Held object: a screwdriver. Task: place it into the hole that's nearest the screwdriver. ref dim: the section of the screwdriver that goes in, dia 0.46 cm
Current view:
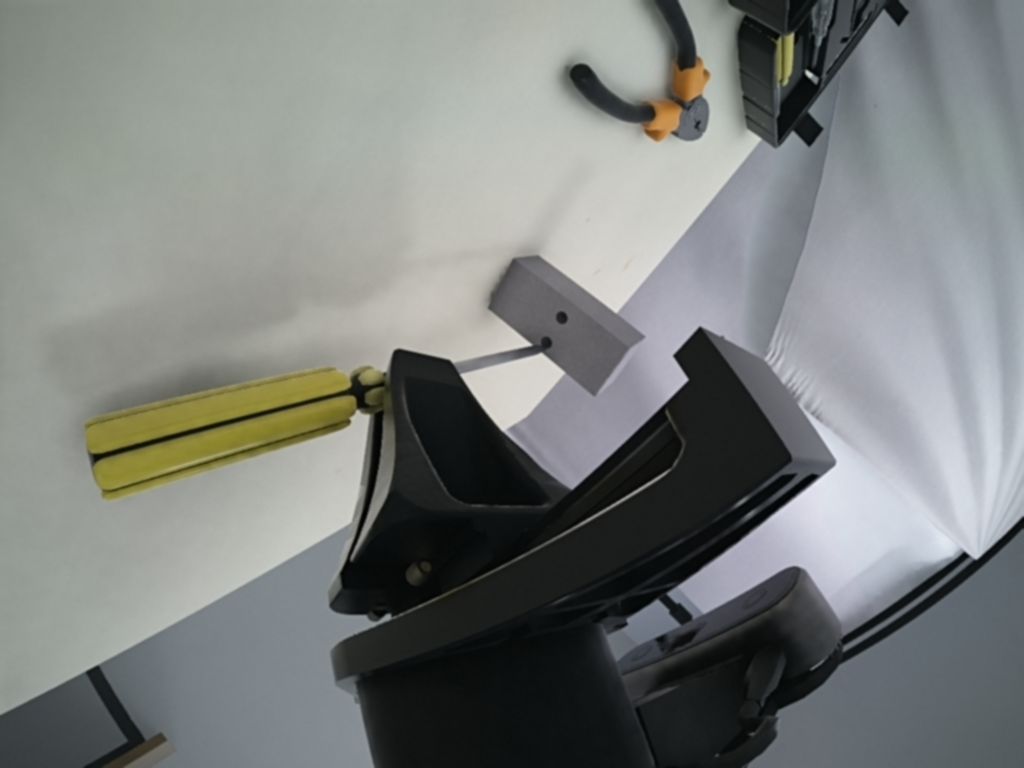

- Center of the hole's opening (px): (546, 342)
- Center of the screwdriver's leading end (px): (545, 347)
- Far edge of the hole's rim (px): (541, 344)
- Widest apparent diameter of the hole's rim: 13 px
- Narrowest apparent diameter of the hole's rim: 11 px
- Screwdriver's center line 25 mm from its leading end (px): (513, 355)
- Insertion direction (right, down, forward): [0.53, -0.29, 0.79]
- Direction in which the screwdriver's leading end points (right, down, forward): [0.59, -0.19, 0.78]
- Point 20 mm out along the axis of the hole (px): (524, 352)
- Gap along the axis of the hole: 2 mm
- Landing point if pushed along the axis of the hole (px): (547, 346)
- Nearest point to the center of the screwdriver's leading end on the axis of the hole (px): (544, 343)
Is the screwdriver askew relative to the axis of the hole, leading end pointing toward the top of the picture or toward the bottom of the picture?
Down
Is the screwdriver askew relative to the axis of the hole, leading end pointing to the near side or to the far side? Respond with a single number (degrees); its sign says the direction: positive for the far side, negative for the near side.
-1
